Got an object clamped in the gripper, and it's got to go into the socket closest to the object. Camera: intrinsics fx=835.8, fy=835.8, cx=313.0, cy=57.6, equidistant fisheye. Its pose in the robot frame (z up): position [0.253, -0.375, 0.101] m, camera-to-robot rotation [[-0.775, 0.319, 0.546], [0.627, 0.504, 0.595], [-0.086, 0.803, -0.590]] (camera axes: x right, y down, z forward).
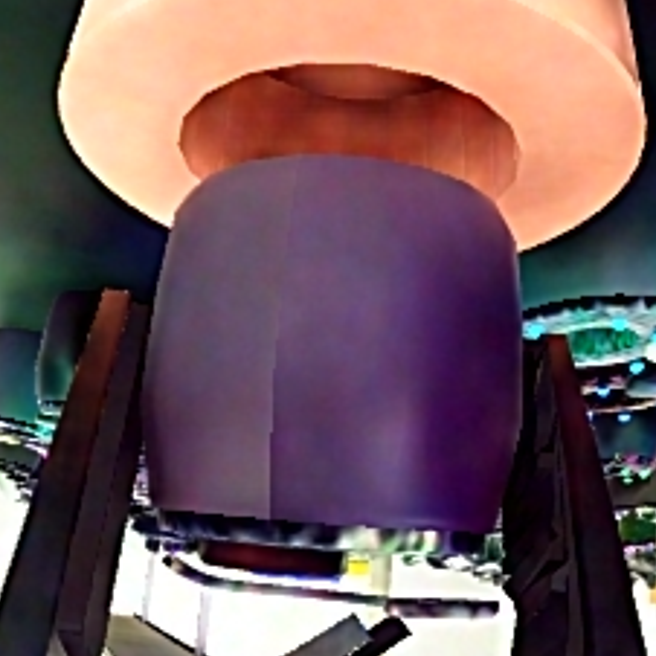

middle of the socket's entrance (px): (348, 163)
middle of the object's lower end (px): (344, 227)
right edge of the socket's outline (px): (518, 174)
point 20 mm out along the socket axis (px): (339, 285)
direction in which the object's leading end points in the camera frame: [0.08, -0.83, 0.55]
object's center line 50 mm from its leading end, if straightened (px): (315, 571)
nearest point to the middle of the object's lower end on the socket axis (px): (344, 225)
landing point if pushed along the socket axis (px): (348, 165)
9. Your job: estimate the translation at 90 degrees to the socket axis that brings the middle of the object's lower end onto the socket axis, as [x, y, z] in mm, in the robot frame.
[-0.3, -0.5, 0.0]
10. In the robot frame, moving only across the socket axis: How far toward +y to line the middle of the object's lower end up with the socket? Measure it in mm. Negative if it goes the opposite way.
-0.5
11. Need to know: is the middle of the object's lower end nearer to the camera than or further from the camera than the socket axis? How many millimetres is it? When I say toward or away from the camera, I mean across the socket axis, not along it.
further, 0.6 mm
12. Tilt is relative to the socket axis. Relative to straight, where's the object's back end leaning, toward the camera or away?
It's leaning away from the camera.
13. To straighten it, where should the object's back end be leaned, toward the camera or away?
It should be leaned toward the camera.
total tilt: 2.6°
